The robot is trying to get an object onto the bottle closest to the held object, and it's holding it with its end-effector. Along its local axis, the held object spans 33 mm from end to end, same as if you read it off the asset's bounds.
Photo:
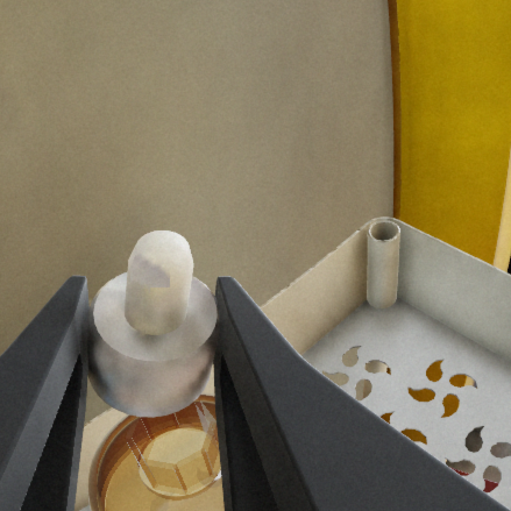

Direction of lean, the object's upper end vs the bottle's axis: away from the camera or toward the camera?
toward

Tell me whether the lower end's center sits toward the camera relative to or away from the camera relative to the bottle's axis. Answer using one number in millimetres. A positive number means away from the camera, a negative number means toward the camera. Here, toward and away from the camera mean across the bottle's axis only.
4.0

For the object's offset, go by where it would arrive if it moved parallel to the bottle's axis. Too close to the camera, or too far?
Too far.
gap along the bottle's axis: 19.3 mm

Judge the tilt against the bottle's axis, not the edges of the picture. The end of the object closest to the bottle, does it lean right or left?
It leans left.
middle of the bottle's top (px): [170, 430]
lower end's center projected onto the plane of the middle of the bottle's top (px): [168, 415]
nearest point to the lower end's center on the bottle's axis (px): [151, 379]
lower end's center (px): [149, 364]
